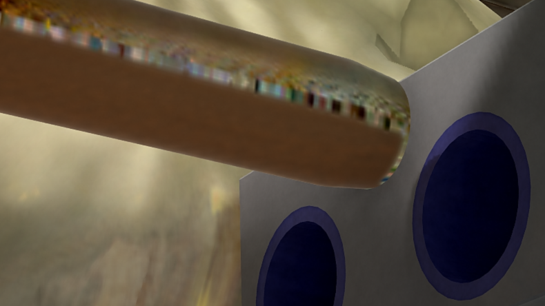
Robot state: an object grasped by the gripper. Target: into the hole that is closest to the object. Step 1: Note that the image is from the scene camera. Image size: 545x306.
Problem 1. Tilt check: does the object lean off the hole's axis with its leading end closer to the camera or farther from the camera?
farther

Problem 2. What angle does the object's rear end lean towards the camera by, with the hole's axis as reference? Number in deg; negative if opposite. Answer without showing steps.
+2.7

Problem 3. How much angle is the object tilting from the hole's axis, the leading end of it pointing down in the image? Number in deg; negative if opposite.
+1.6

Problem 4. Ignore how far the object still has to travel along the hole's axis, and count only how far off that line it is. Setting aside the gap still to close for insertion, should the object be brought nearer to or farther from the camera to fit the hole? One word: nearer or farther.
nearer

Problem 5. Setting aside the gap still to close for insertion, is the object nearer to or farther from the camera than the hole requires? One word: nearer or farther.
farther
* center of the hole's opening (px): [468, 207]
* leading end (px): [381, 135]
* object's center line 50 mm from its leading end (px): [179, 86]
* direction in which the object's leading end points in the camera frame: [0.84, 0.19, 0.51]
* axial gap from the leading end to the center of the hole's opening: 15.5 mm
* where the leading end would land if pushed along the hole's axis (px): [440, 147]
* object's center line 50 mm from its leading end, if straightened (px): [173, 92]
